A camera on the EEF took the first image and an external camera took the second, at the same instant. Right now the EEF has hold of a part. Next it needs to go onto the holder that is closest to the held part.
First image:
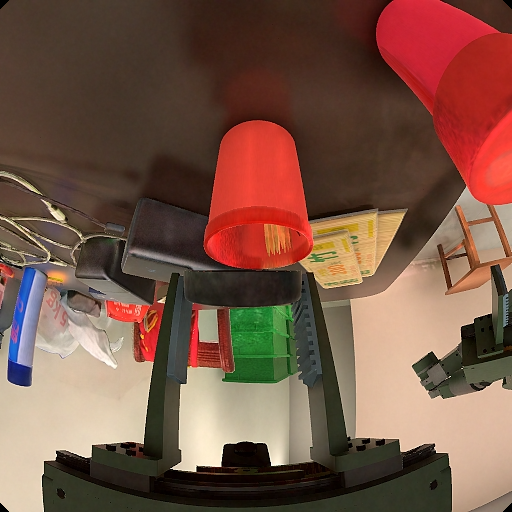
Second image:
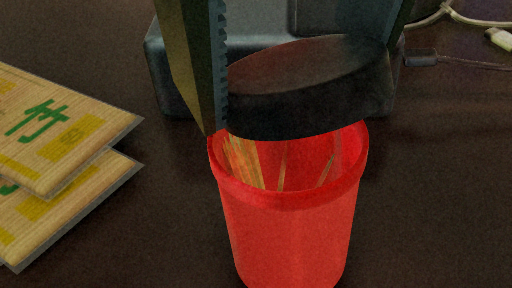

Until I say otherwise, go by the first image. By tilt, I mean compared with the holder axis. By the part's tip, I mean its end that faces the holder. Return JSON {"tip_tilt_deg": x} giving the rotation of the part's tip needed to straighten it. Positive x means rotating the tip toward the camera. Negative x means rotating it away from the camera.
{"tip_tilt_deg": -21}

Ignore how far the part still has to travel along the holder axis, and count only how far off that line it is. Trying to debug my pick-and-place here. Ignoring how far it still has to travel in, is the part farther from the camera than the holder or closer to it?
Farther

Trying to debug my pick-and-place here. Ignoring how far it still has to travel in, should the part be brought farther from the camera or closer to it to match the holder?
Closer

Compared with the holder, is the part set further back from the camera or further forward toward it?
Further back

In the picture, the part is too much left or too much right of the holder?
Too much left

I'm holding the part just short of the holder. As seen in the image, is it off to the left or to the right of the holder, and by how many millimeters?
To the left, 7 mm
